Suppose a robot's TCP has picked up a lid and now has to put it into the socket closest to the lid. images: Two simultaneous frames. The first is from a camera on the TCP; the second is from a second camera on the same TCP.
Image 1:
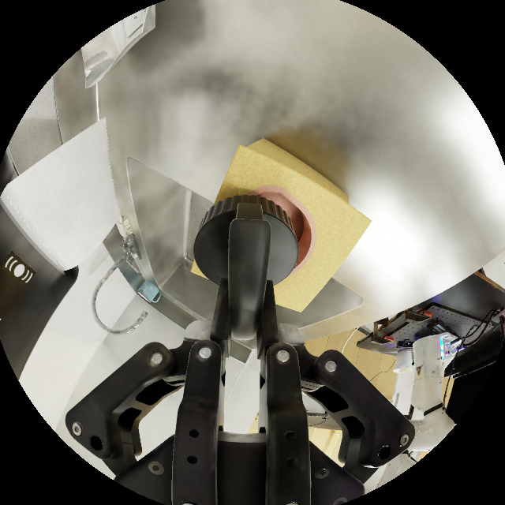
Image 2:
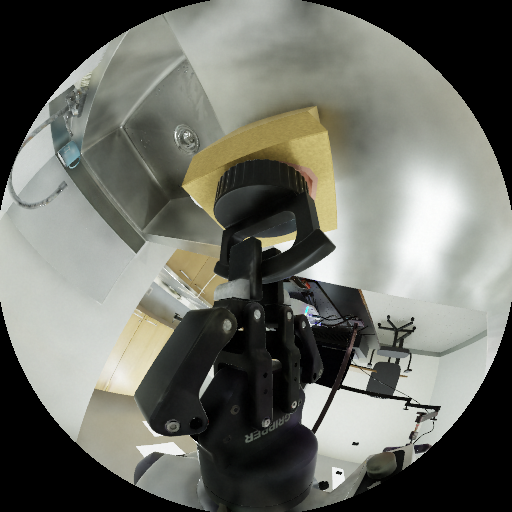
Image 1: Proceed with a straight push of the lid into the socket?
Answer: Not yet. Tilt the lid's back end 2.9° left and 9.4° to the near side, pivoting on its leading end. Move the lid 15.4 mm right and 4.9 mm to the far side. Then push it straight in.
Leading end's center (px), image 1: (246, 238)
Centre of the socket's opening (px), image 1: (267, 241)
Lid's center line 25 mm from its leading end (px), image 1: (245, 262)
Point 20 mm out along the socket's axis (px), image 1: (267, 254)
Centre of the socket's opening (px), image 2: (270, 200)
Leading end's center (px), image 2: (262, 193)
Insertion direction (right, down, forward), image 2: [-0.05, -0.88, 0.48]
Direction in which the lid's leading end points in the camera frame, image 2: [0.03, -0.94, 0.34]
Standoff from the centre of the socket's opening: 6.9 mm
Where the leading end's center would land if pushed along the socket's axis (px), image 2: (262, 187)
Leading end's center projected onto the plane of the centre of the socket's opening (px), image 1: (247, 234)
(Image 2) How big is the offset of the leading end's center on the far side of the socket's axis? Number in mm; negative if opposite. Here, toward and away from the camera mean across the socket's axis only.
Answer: -15.1
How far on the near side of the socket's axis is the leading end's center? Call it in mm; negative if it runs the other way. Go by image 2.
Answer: 15.1
